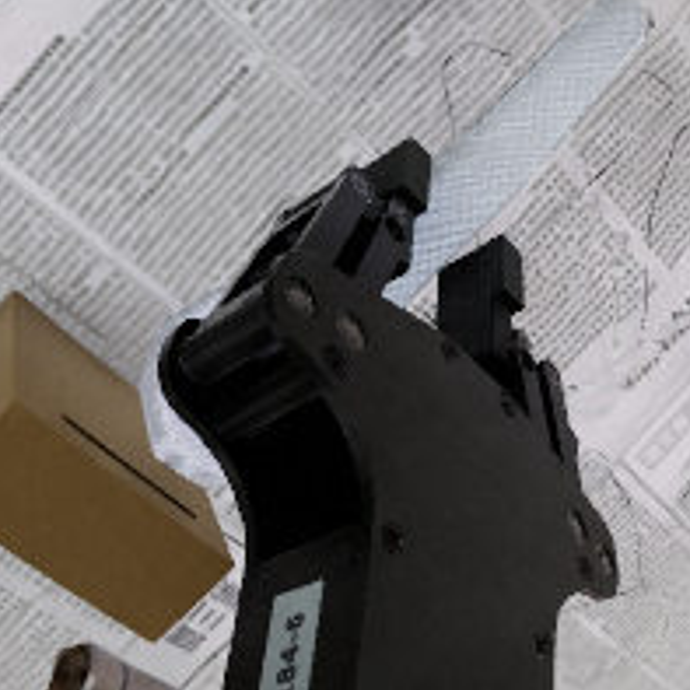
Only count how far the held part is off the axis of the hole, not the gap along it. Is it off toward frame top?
No
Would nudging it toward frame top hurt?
No
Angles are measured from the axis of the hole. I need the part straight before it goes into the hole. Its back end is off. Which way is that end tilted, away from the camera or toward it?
Toward the camera.
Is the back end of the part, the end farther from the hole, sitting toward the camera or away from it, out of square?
Toward the camera
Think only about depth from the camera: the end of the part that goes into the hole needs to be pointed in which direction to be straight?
Toward the camera
